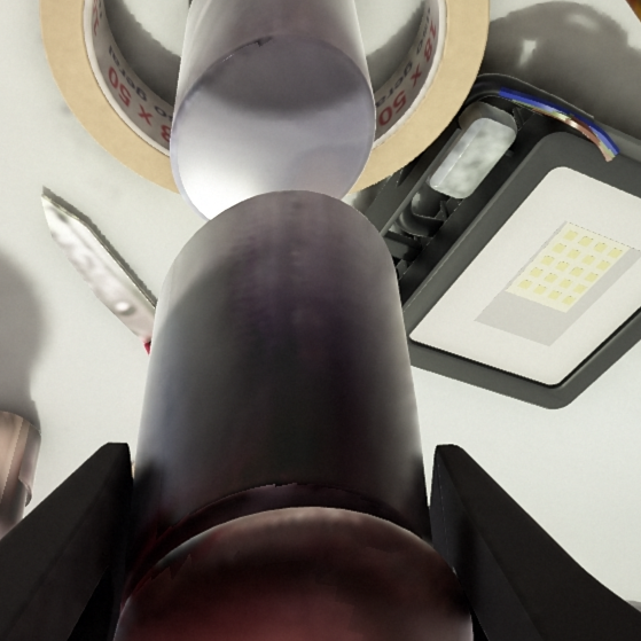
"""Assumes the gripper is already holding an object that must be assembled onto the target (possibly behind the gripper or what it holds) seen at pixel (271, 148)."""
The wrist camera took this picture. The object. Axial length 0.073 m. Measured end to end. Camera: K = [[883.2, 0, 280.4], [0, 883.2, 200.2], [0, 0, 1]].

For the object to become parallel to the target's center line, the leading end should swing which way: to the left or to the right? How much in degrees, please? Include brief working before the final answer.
Leading end at [275, 318]
50 mm back along its center line: [275, 559]
If it were straight, that would be at [281, 613]
The difference has a component of 4.8 px to the left
At about 8.2 px/mm, that's 4.8 / 8.2 = 0.6 mm
Its tail end leans asin(0.6 / 50) = 1° that way, so its leading end points to the right
Answer: 1 degree left
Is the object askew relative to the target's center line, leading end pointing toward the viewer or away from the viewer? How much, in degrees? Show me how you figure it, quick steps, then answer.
If it were straight, the object would be seen about 47° from end-on
It's seen about 35° from end-on
Its tail end leans 47 - 35 = 12° toward the viewer, so its leading end points away from the viewer
Answer: 12 degrees away
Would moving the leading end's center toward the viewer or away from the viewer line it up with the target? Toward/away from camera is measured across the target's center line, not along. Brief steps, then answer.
Leading end at [275, 318], target at [271, 148]
Gap along the axis ≈ 36.7 mm
Pushed straight on, it lands at [272, 182]
Its miss has a component of 34.0 px away from the viewer
Scale that way ≈ 4.02 px/mm
Offset = 34.0 / 4.02 = 8.5 mm
Answer: toward
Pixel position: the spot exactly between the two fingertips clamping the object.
[281, 481]
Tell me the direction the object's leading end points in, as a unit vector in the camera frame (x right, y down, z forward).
[-0.01, -0.45, 0.89]
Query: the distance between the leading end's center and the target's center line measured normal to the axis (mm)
8.5
